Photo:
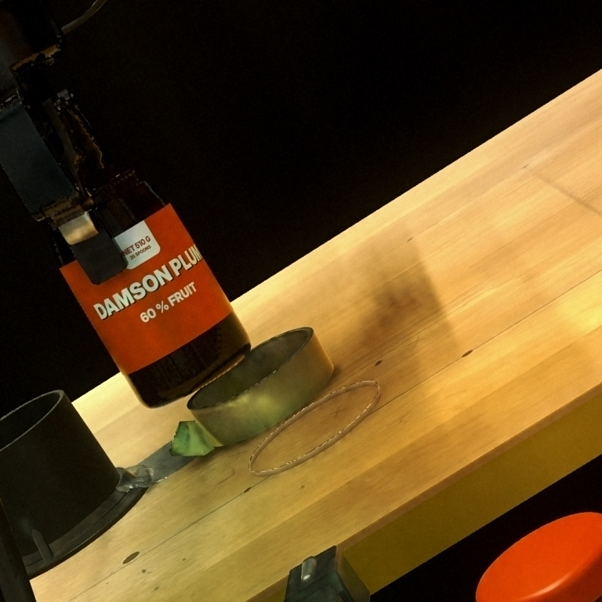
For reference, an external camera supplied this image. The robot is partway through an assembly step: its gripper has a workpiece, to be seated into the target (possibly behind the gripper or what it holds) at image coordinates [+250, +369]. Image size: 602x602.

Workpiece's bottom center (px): (201, 380)
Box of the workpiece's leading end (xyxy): [151, 350, 251, 411]
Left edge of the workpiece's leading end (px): (151, 410)
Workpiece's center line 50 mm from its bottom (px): (155, 304)
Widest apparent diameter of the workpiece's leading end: 116 px
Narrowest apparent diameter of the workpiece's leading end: 14 px
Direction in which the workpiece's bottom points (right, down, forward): [0.50, 0.86, 0.11]
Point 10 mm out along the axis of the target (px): (241, 354)
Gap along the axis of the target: 6 mm
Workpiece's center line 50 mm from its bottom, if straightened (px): (152, 307)
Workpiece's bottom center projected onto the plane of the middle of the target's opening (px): (207, 389)

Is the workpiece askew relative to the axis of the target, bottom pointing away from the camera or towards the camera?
Towards

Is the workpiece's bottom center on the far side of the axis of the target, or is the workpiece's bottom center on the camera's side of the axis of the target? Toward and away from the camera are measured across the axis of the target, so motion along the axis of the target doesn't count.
Far side

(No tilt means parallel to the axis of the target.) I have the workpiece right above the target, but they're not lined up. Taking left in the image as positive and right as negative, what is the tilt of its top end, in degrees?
-3°

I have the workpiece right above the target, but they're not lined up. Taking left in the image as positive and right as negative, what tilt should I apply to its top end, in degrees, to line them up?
3°

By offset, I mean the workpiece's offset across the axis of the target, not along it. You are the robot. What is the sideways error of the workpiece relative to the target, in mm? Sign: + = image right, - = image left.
-26 mm

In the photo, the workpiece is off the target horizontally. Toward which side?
The left side
